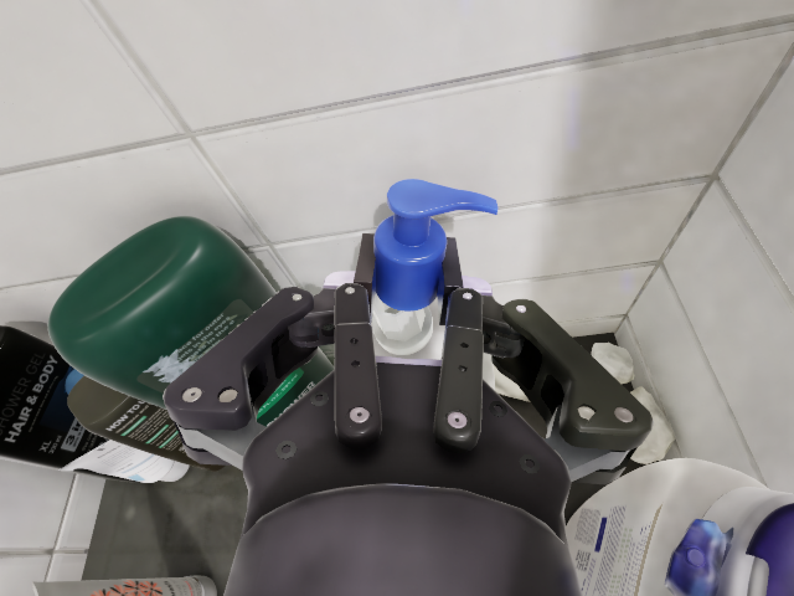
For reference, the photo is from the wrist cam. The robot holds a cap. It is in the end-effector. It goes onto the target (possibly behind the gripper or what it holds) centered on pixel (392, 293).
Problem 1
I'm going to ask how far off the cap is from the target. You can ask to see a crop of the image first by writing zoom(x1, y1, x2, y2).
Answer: zoom(310, 150, 520, 360)
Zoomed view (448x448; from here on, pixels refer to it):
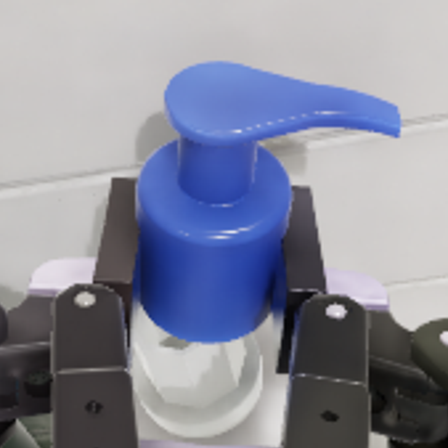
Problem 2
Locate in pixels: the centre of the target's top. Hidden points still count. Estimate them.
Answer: [175, 306]
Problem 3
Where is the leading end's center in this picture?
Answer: [206, 287]
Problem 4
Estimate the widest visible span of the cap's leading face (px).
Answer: 140
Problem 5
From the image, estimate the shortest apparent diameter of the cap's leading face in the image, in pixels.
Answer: 110
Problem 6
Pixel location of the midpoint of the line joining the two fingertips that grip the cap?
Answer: [209, 220]
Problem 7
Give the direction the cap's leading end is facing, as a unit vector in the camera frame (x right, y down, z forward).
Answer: [-0.03, 0.62, 0.79]
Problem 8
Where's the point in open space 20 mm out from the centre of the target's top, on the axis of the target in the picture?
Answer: [158, 257]
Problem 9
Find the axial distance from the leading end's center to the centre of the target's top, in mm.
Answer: 7
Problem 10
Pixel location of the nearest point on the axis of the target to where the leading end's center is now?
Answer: [169, 289]
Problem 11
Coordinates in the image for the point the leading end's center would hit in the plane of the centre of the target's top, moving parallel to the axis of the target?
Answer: [211, 303]
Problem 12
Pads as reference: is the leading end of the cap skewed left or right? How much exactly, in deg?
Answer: 0.4 degrees right
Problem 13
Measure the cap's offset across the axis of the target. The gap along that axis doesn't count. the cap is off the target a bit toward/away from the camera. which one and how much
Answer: toward, 2 mm
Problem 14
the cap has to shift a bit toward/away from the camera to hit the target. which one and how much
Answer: away, 2 mm
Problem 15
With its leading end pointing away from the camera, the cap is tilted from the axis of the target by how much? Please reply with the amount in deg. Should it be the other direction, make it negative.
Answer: -5.5
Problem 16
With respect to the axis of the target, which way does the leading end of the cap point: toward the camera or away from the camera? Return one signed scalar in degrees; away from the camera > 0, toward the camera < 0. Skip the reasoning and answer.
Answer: -5.5
